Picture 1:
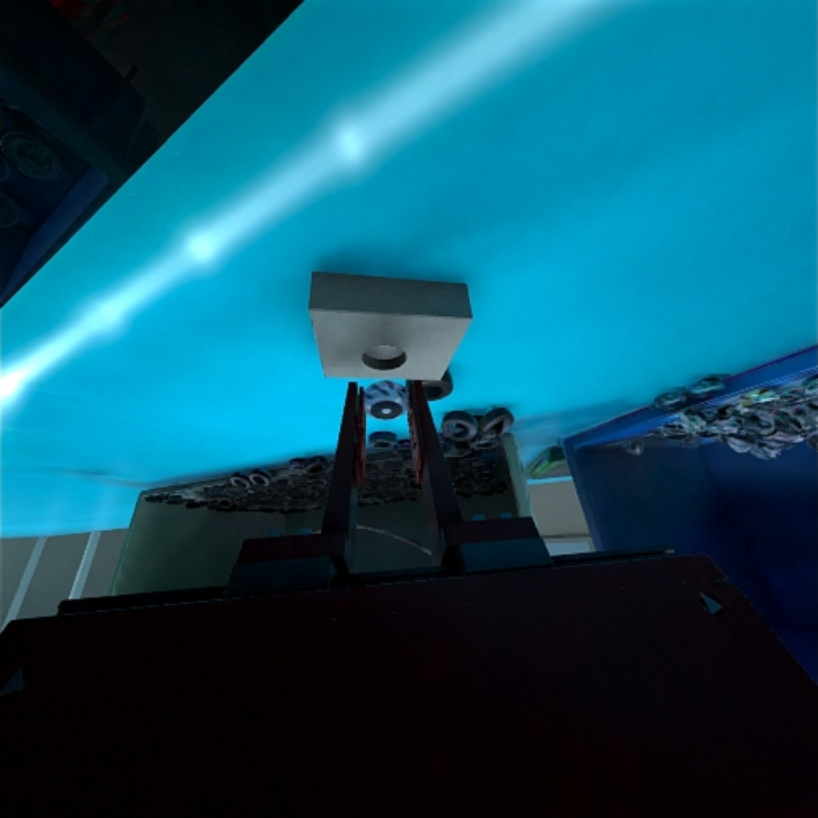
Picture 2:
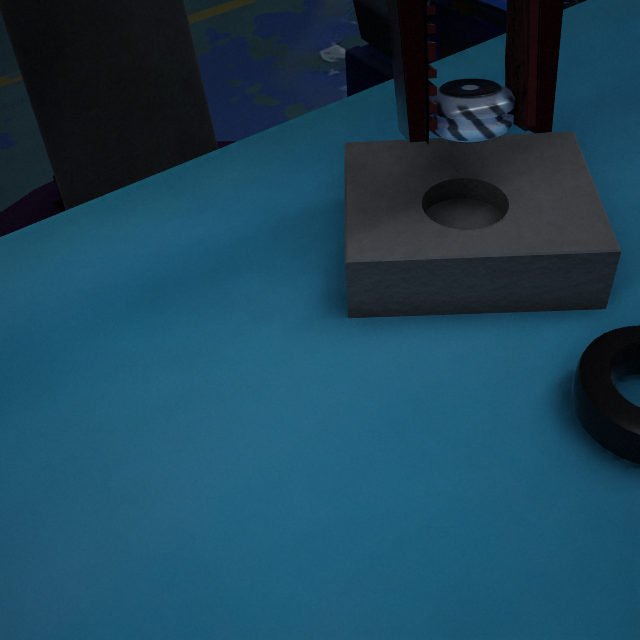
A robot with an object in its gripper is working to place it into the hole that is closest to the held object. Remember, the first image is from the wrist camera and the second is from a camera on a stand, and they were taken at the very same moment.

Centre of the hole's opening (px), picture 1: x=384, y=358
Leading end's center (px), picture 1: x=385, y=391
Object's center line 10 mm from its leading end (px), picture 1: x=386, y=407
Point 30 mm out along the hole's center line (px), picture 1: x=385, y=410
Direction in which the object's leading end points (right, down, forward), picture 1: [-0.08, -0.82, 0.56]
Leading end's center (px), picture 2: x=468, y=133
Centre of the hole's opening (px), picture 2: x=464, y=203
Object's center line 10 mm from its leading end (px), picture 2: x=469, y=94
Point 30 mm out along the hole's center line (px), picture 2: x=472, y=105
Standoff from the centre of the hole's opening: 20.6 mm
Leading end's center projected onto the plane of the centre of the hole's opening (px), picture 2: x=463, y=197
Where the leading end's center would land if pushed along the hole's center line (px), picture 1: x=384, y=356

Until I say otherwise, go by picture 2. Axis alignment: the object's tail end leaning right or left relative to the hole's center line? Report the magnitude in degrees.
2° left

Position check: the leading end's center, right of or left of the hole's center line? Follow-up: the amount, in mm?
0.5 mm left

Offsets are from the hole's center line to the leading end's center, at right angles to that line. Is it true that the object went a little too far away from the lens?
Yes

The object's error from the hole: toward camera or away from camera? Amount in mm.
Away from camera, 2.5 mm.

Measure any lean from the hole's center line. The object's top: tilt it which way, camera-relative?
Toward the camera.

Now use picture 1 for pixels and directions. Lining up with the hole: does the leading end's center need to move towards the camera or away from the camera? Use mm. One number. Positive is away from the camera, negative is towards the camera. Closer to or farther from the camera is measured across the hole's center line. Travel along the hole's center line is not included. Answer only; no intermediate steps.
2.5

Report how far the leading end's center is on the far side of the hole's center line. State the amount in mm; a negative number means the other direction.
-2.5
